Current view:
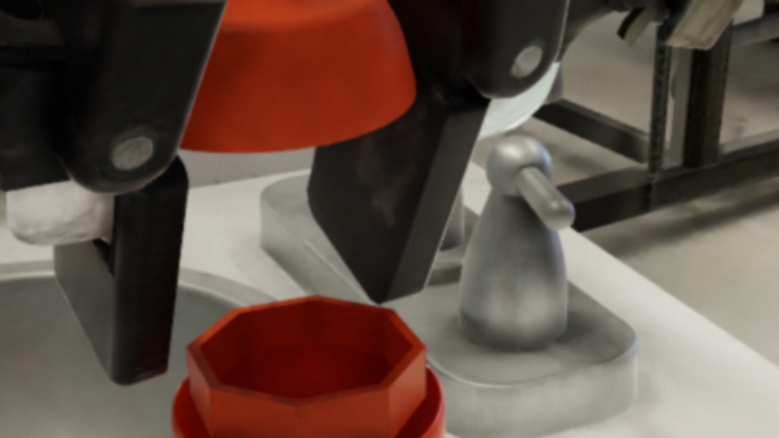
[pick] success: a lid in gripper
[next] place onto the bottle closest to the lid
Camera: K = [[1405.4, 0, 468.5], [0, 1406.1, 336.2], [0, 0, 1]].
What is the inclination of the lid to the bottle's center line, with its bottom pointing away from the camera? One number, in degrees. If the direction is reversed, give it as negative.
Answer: 1
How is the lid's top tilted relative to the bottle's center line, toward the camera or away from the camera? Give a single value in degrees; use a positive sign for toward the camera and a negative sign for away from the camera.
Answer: 1
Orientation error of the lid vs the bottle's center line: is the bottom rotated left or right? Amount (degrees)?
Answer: right, 1°
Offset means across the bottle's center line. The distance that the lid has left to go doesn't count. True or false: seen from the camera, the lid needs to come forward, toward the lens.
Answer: True
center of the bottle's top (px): (305, 346)
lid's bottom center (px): (264, 99)
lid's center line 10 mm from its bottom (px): (258, 14)
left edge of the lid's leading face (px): (109, 107)
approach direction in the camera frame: [-0.01, 0.89, 0.46]
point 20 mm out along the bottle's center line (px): (298, 196)
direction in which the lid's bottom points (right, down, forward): [0.01, 0.88, 0.48]
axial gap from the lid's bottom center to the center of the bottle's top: 31 mm
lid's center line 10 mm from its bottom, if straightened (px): (259, 14)
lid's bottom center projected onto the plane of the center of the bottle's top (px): (277, 332)
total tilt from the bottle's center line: 1°
